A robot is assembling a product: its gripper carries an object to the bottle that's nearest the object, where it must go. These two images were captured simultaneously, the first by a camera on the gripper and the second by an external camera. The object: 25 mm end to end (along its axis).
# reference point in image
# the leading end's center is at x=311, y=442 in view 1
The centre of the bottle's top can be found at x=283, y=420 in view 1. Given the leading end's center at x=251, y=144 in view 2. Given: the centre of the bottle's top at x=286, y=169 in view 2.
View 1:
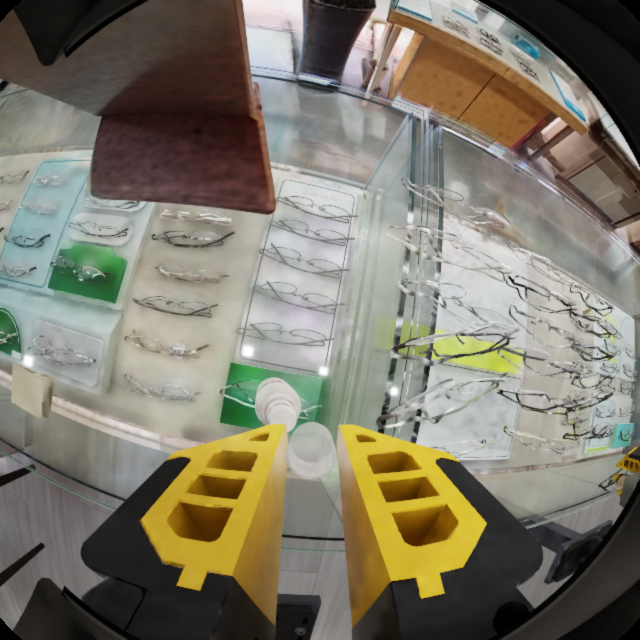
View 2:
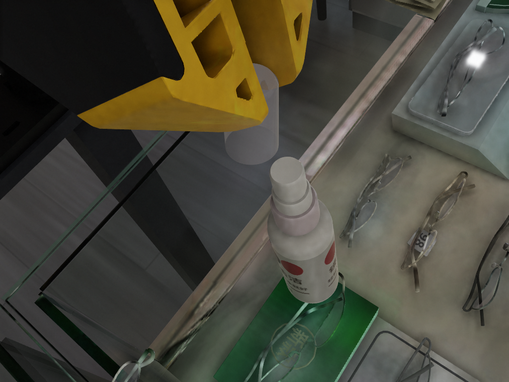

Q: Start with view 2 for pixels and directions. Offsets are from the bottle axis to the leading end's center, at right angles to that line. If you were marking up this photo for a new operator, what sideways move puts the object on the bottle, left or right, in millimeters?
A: Right, 8.9 mm
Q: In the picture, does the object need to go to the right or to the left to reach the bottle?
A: It needs to go to the right.
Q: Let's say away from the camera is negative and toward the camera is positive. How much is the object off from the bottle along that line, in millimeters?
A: +5.2 mm
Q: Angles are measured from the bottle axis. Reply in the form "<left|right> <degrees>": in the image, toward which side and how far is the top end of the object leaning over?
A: right 9
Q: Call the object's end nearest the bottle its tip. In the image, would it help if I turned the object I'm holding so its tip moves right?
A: Yes
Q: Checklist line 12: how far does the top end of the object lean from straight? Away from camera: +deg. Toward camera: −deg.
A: 4°
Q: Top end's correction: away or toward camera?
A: toward
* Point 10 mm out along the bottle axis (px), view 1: x=284, y=425
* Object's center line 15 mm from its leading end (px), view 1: x=311, y=450
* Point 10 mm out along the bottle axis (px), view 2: x=282, y=153
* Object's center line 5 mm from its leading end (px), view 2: x=251, y=132
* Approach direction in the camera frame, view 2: [0.17, 0.51, 0.84]
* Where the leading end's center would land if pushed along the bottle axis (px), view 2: x=264, y=187
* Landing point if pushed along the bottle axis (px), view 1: x=303, y=428
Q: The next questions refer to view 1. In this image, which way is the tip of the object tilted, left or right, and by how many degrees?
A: Right, 9 degrees
